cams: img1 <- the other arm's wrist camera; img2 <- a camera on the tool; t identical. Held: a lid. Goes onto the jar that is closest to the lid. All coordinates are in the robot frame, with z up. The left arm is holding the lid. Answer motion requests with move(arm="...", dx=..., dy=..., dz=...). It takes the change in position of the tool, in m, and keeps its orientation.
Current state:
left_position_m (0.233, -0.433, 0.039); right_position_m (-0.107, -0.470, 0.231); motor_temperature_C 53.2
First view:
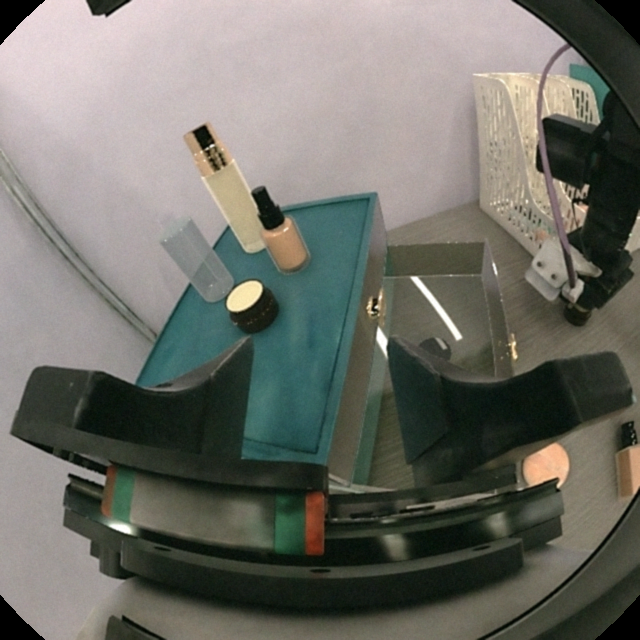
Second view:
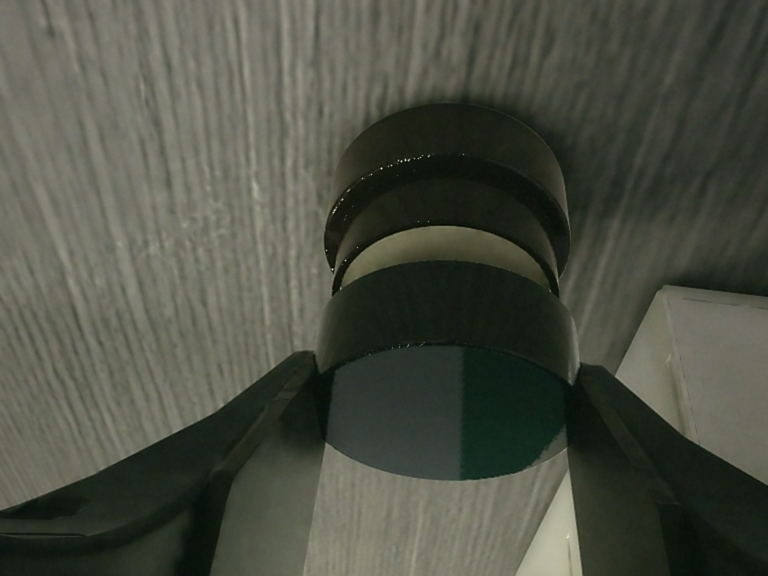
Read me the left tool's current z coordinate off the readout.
0.039 m
